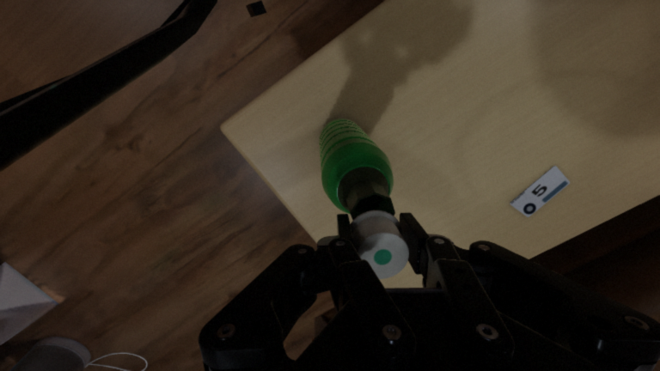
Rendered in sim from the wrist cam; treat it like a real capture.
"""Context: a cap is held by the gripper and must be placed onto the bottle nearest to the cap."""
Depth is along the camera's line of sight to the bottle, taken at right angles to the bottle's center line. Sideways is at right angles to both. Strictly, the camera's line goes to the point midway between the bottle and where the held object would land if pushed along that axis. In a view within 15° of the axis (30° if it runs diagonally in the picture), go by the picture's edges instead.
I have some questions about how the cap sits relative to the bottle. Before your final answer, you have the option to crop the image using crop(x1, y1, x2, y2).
crop(330, 140, 460, 270)
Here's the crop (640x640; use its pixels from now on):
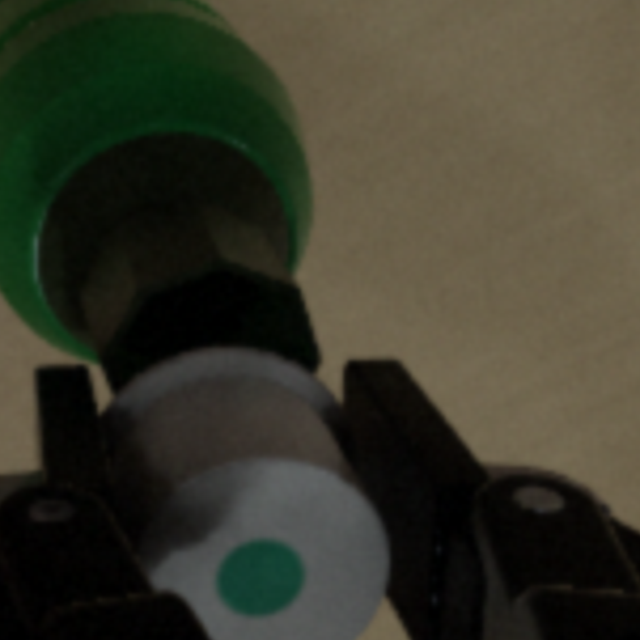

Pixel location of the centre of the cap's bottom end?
(216, 471)

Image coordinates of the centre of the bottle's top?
(211, 361)

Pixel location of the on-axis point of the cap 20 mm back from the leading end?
(254, 560)

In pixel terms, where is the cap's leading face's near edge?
(167, 355)

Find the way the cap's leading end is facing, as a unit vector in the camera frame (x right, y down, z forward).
[-0.05, -0.32, 0.95]

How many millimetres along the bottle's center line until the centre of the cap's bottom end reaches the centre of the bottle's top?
5.6 mm

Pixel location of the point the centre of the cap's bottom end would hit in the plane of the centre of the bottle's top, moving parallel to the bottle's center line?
(207, 447)

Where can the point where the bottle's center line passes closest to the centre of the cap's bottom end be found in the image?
(221, 383)

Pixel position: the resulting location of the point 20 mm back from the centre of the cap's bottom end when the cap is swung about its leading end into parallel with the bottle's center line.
(256, 571)

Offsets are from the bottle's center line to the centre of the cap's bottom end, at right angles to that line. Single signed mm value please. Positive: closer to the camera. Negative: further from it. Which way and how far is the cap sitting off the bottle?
-12.3

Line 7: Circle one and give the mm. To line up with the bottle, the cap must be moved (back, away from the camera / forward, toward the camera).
Forward, toward the camera, 12.3 mm

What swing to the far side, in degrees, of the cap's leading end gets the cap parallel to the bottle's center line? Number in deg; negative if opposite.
-4

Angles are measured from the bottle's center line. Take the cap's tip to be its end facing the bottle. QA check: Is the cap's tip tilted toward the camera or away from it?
The tip is tilted 4° away from the camera.

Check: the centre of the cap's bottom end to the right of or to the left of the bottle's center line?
left

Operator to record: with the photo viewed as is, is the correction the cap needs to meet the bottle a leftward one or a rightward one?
Rightward
